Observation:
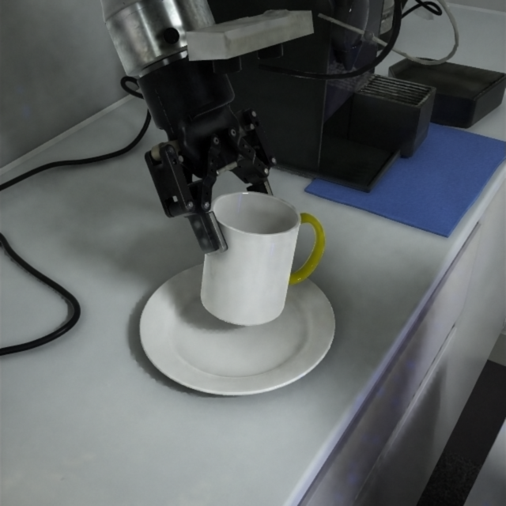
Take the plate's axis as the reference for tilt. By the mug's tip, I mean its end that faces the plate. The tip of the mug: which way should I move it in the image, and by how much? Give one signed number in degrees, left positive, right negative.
-8°
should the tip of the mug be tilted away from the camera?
yes
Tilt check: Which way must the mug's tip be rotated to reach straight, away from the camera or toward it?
The tip must be rotated 6° away from the camera.
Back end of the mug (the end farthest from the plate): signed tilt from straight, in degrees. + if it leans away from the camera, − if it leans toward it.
6°
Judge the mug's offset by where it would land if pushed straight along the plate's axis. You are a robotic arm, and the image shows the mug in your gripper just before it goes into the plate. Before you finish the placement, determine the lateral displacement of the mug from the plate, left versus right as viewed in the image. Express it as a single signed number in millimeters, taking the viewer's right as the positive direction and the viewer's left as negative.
+5.2 mm
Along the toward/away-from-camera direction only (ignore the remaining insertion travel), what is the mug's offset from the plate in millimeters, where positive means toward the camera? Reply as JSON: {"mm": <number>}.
{"mm": -8.1}
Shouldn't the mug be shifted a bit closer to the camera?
Yes
